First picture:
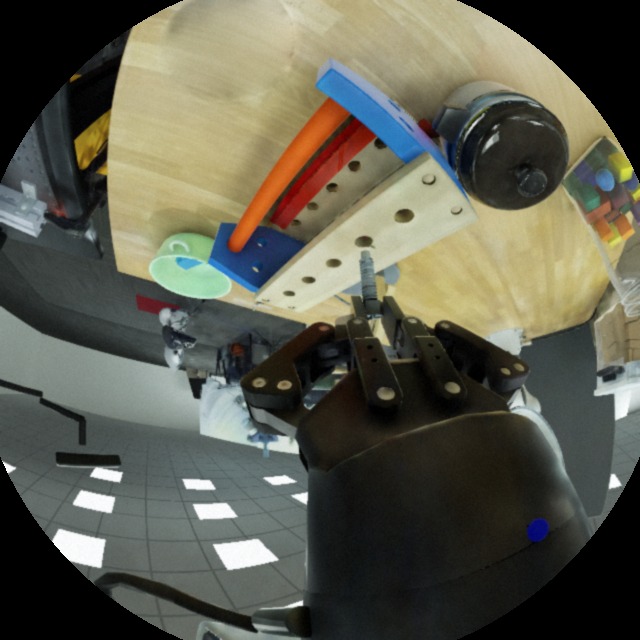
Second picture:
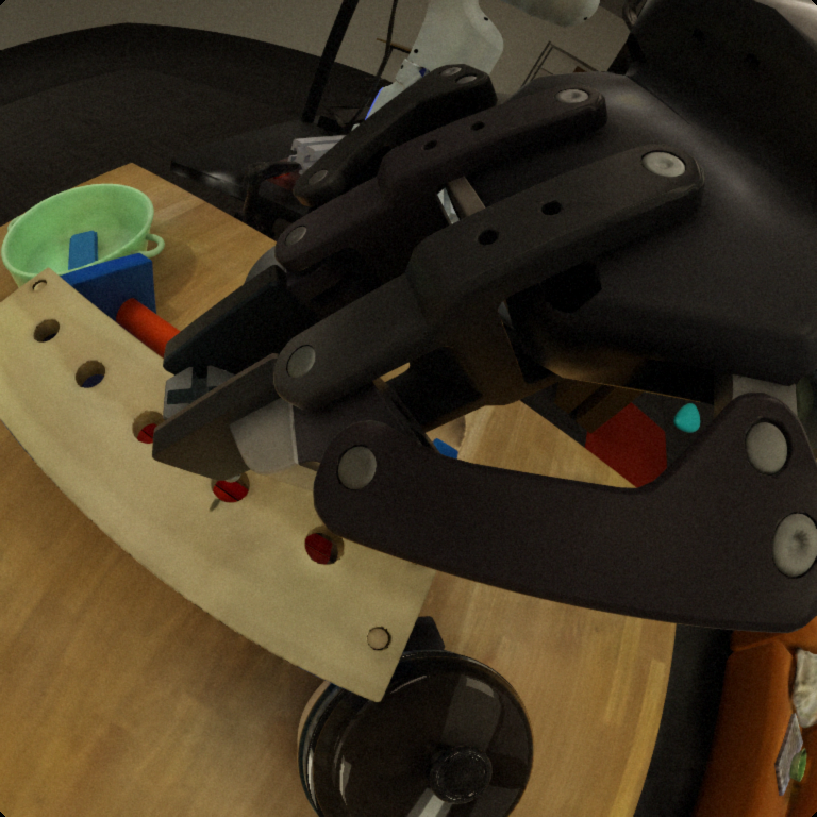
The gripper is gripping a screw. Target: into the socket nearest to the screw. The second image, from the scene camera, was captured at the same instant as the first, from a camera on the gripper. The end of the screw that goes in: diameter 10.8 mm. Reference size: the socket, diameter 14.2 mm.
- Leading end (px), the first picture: [365, 252]
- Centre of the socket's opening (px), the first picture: [364, 242]
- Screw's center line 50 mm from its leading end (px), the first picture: [371, 315]
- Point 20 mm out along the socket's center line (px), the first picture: [365, 262]
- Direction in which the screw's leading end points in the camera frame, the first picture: [-0.03, -0.98, 0.20]
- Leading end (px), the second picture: [231, 472]
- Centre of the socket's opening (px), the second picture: [230, 483]
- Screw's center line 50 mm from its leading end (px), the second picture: [199, 397]
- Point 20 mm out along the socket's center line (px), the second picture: [229, 460]
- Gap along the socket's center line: 10 mm
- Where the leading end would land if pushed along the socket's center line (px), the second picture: [231, 484]
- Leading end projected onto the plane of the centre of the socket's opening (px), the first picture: [364, 241]
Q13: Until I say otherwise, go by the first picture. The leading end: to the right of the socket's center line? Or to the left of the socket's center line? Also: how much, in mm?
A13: 0 mm
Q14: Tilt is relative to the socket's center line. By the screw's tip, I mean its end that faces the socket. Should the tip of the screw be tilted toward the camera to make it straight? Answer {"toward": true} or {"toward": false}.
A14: {"toward": false}
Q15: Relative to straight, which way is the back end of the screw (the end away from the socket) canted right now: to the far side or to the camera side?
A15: Far side
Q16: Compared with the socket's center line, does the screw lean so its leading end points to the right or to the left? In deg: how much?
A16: Left, 1°
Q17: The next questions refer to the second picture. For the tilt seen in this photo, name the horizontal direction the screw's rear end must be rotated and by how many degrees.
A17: Right, 9°
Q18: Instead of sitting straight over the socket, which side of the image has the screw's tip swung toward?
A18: Right
